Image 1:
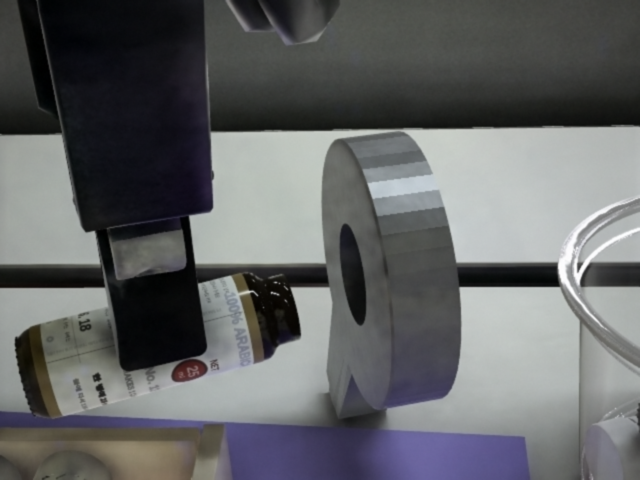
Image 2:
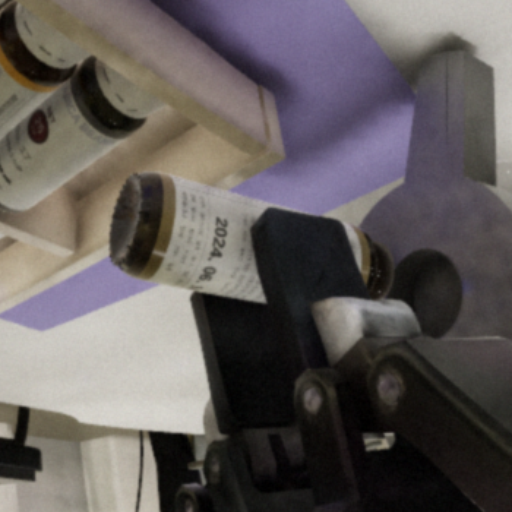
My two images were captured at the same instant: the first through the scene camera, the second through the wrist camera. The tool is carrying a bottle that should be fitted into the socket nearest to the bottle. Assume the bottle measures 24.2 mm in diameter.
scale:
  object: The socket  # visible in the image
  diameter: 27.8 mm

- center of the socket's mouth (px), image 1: x=352, y=274
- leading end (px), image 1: x=290, y=306
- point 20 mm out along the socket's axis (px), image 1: x=279, y=285
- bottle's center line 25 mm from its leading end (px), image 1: x=199, y=330
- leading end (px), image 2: x=371, y=274
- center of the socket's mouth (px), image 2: x=422, y=295
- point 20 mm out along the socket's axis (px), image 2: x=374, y=291
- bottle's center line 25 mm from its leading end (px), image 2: x=295, y=259
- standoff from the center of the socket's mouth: 17.6 mm
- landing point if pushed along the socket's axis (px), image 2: x=413, y=279
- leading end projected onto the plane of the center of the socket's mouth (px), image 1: x=354, y=296
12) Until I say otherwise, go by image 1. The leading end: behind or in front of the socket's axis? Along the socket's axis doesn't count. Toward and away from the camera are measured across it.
behind
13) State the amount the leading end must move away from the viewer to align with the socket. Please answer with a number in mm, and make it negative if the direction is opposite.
-1.9
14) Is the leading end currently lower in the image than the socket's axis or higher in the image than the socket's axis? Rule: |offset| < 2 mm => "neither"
lower
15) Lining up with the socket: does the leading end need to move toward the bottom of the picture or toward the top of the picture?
up
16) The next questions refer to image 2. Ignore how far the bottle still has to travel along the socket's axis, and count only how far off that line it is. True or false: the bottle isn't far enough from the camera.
False
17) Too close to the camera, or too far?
Too far.
